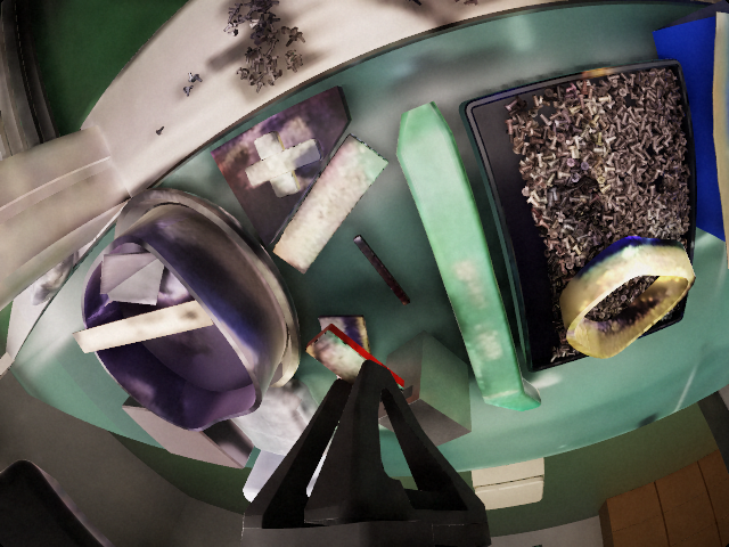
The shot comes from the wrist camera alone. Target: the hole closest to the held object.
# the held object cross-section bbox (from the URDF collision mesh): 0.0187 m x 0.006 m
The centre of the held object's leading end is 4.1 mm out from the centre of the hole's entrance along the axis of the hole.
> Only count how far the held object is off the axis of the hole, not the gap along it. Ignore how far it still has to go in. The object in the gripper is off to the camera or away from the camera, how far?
Away from the camera, 1.7 mm.
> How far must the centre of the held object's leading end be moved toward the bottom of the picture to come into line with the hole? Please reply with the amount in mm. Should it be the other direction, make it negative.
0.1
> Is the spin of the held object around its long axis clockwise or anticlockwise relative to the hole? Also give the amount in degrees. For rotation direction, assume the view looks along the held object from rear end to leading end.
Anticlockwise, 3°
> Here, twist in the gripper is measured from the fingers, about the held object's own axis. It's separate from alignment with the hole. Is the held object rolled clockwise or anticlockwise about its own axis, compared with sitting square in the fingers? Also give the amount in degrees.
0°
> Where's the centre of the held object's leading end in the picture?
[391, 393]
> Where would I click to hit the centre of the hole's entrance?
[398, 398]
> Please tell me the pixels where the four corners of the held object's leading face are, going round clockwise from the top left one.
[378, 396], [405, 380], [404, 389], [377, 404]
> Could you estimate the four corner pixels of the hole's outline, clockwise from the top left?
[385, 399], [413, 384], [411, 395], [383, 410]
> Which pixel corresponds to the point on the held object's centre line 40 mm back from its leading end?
[329, 346]
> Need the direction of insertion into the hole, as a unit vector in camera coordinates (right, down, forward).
[0.75, 0.63, 0.21]
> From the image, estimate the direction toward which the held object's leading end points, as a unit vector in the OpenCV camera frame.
[0.73, 0.65, 0.21]
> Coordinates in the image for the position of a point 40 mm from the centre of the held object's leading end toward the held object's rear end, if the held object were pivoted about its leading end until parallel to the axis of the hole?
[327, 348]
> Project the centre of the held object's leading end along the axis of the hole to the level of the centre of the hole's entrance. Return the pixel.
[396, 396]
